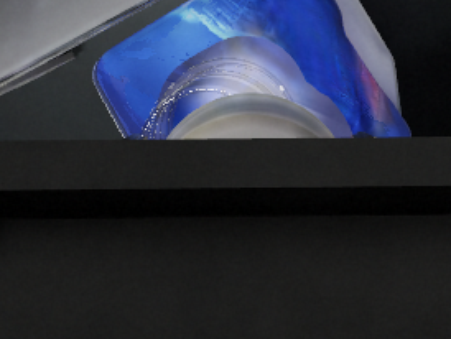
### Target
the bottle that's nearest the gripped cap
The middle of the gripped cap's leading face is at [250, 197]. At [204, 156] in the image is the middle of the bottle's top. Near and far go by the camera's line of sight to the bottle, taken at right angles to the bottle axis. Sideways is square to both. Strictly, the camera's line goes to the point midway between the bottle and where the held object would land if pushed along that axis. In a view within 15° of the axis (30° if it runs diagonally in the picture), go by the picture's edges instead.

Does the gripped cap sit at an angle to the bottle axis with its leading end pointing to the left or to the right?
Left
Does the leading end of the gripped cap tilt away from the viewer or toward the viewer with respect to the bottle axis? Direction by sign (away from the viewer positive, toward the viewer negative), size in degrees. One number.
+8
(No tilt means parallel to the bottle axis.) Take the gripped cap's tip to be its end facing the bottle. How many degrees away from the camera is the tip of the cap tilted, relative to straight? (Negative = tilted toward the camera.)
8°
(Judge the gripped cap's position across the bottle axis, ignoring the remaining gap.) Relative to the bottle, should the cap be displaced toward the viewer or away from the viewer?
Away from the viewer
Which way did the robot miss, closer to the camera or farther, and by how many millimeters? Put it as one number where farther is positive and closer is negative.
-8.2 mm
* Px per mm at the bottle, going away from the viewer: 4.2
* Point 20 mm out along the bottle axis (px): [185, 182]
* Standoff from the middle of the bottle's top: 29.5 mm
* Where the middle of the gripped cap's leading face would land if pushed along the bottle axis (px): [268, 156]
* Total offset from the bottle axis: 15.2 mm
